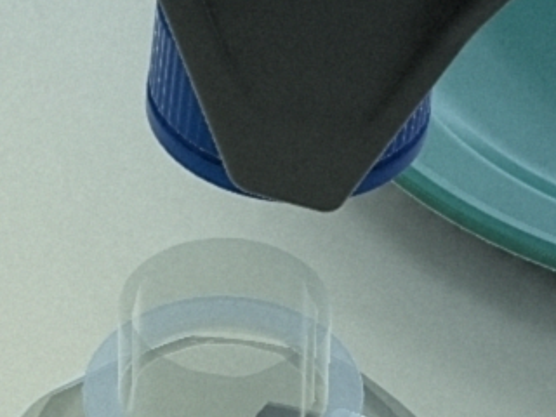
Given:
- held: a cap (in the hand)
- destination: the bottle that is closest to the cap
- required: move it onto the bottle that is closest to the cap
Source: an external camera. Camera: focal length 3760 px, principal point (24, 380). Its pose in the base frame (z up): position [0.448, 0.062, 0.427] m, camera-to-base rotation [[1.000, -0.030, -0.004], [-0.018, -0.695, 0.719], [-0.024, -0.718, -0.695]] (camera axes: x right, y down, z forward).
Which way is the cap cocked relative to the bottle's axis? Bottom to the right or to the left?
left

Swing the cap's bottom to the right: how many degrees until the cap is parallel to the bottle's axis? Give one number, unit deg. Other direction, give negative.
4

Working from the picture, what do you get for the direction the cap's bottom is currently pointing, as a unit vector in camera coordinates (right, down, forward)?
[-0.04, 0.72, 0.69]

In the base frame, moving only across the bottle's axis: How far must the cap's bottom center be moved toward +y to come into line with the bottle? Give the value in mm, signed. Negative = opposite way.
0

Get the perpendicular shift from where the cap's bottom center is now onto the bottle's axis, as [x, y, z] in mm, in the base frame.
[-6.2, -0.3, 0.0]

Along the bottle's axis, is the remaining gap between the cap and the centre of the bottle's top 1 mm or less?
no

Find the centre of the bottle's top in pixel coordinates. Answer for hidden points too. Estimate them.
(224, 308)

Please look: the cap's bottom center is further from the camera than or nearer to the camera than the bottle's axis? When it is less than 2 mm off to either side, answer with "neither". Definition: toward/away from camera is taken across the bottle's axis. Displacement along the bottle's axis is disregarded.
neither

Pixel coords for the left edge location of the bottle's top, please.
(116, 306)

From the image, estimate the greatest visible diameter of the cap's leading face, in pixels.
284

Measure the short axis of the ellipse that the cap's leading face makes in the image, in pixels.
178

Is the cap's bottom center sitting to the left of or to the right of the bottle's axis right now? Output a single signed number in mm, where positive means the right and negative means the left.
6

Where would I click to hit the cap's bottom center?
(286, 112)

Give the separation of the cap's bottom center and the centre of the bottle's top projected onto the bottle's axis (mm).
28

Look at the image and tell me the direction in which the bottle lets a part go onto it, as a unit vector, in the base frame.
[0.00, 0.00, -1.00]

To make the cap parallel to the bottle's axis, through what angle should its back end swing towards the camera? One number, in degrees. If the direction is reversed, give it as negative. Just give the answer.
1

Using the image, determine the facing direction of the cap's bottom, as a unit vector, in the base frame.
[-0.07, -0.01, -1.00]

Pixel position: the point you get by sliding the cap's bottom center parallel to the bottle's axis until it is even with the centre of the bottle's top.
(280, 305)
